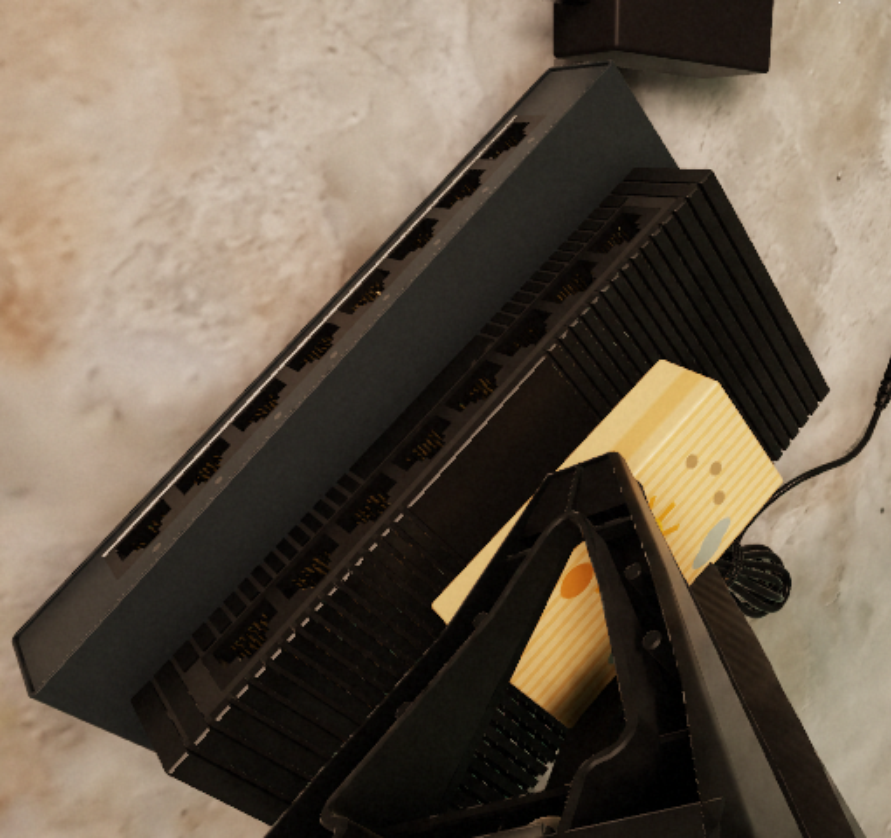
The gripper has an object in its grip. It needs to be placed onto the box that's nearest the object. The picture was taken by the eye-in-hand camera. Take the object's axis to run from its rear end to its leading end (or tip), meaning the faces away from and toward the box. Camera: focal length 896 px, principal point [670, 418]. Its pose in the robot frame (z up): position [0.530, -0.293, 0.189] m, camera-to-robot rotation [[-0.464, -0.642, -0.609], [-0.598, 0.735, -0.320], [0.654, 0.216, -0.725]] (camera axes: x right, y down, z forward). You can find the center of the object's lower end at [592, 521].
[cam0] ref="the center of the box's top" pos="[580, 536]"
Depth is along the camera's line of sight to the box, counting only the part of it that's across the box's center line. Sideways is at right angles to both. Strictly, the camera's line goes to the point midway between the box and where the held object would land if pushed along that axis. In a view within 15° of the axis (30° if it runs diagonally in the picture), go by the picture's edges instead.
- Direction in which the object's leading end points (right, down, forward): [-0.59, -0.28, 0.75]
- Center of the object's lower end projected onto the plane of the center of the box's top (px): [558, 504]

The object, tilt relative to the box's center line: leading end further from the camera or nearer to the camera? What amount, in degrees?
Further, 1°

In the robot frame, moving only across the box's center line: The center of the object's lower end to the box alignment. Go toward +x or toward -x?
-x

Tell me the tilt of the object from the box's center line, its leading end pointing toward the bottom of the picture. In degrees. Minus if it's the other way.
-5

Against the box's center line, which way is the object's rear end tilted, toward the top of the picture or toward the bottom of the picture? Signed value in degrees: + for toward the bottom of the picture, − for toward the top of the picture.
+5

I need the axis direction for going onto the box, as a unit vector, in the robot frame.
[0.00, 0.00, -1.00]

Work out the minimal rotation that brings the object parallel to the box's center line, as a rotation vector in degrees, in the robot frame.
[5, 0, 0]

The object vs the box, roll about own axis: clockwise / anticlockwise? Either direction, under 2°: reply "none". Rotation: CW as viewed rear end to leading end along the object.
none

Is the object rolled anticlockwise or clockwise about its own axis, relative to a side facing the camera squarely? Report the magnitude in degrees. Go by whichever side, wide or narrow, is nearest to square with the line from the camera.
Clockwise, 9°

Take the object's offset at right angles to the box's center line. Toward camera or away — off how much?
9 mm toward the camera.
